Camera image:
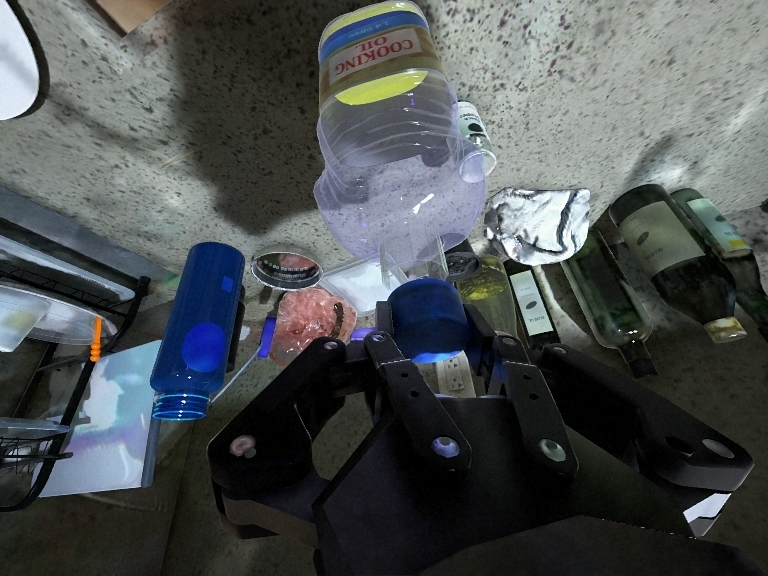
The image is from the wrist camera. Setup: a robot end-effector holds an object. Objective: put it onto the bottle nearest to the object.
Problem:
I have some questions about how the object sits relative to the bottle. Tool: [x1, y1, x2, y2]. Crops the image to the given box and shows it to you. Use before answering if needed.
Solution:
[340, 230, 490, 380]
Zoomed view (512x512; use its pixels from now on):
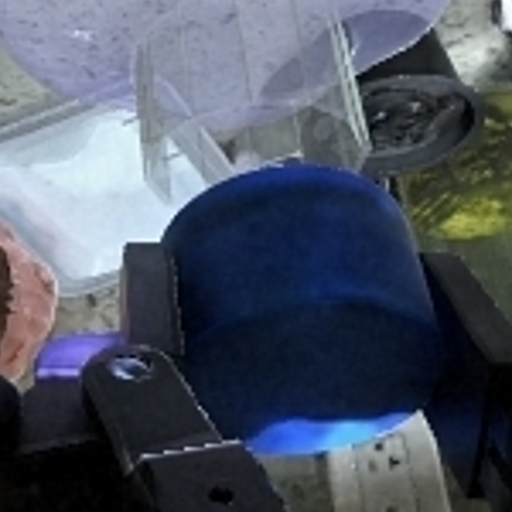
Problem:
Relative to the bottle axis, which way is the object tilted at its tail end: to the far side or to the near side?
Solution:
near side
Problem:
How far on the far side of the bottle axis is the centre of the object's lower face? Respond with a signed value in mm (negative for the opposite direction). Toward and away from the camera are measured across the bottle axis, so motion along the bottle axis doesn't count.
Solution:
12.7
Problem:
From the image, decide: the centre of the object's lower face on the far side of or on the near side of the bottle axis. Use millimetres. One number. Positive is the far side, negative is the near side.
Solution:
12.7
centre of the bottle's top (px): [255, 165]
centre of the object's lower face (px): [281, 249]
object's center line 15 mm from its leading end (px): [294, 323]
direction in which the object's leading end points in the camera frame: [-0.05, -0.74, 0.67]
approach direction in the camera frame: [-0.08, -0.86, 0.51]
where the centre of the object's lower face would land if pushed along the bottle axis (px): [273, 202]
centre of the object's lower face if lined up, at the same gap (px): [263, 213]
